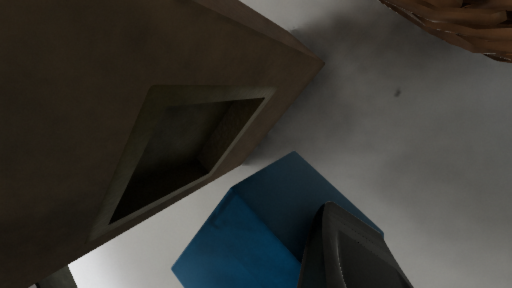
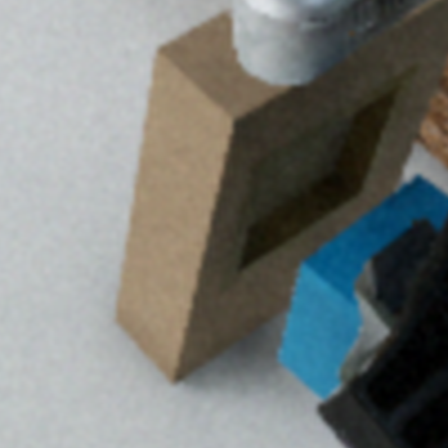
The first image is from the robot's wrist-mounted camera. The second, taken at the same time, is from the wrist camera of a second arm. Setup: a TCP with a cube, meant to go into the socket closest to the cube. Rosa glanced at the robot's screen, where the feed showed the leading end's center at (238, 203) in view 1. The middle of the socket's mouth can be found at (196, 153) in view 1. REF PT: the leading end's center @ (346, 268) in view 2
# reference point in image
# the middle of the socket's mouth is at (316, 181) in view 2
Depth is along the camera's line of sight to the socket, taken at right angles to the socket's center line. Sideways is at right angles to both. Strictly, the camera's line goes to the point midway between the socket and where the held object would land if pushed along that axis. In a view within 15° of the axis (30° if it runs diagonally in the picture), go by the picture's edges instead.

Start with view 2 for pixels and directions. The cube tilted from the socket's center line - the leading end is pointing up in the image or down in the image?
Down
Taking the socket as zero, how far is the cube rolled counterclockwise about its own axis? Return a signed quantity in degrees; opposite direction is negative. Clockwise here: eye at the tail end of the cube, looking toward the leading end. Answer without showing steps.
0
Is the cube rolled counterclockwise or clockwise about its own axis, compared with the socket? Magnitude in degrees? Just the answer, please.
0 degrees
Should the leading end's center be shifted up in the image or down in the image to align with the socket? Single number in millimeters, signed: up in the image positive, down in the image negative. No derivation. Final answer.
12.6
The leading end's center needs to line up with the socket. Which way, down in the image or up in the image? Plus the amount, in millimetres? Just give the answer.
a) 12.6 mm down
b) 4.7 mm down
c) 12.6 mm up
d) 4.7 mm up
c
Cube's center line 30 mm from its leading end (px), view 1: (290, 261)
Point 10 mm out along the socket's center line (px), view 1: (213, 172)
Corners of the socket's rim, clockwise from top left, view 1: (165, 106), (265, 97), (208, 173), (107, 225)
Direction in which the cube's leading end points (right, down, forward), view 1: [-0.69, -0.67, 0.26]
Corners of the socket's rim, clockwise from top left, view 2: (265, 167), (400, 84), (360, 193), (236, 274)
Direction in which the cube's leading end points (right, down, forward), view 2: [-0.62, -0.56, 0.56]
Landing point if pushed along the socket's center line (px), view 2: (288, 213)
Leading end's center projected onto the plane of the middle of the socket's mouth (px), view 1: (201, 162)
